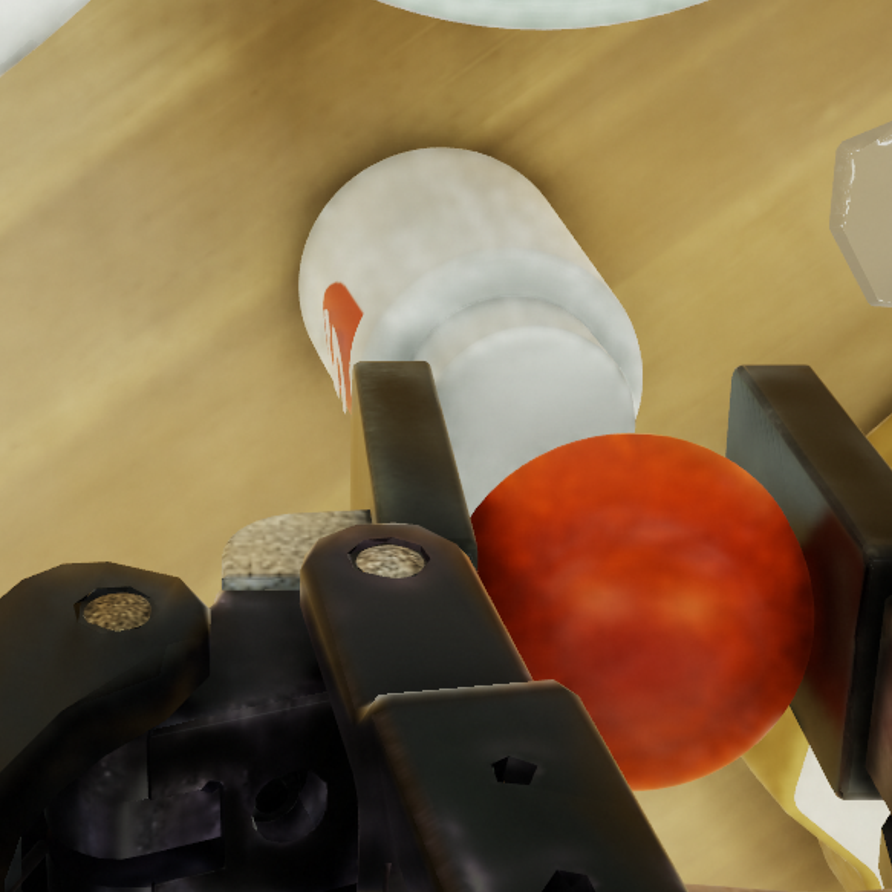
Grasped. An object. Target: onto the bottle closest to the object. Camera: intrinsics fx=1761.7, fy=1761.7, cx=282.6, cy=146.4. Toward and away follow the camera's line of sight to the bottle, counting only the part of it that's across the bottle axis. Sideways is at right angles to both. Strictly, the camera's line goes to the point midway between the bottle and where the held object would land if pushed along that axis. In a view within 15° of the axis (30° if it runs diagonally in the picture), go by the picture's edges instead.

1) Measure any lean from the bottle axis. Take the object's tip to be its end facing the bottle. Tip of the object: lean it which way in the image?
Left
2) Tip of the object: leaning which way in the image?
Right
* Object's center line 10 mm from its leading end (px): [645, 659]
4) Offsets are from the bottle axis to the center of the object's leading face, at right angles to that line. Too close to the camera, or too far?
Too far.
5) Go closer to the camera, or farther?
Closer.
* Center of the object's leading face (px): [620, 592]
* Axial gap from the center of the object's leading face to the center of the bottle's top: 29 mm
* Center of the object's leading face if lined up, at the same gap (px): [613, 569]
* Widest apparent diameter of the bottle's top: 225 px
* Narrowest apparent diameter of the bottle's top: 204 px
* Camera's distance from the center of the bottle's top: 17.8 cm
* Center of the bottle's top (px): [529, 433]
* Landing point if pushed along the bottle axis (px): [535, 452]
